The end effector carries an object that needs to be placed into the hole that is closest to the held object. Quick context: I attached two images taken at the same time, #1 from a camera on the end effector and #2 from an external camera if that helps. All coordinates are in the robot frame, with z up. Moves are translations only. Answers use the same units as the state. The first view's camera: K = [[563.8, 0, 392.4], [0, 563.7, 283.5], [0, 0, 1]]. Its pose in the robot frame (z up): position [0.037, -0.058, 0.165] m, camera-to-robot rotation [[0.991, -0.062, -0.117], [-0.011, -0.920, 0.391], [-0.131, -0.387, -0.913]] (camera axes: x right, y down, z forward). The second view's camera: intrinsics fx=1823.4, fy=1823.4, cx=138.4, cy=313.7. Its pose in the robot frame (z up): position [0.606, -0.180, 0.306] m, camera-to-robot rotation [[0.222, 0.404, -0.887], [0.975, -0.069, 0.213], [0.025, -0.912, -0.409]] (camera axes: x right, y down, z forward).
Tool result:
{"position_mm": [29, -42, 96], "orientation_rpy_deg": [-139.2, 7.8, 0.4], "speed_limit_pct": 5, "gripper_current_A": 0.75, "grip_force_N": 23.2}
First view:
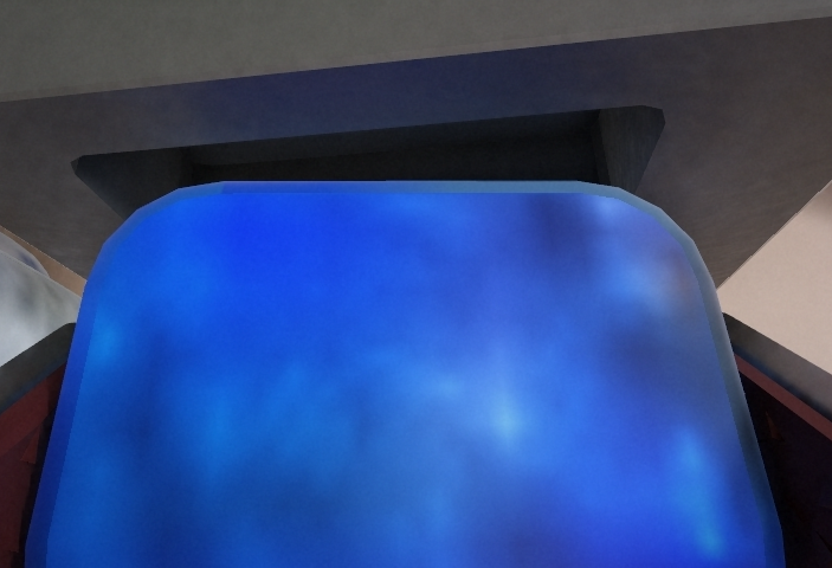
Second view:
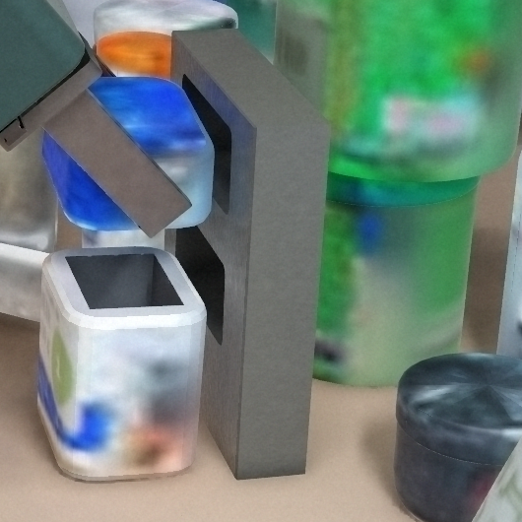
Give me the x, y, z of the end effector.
[29, -42, 96]
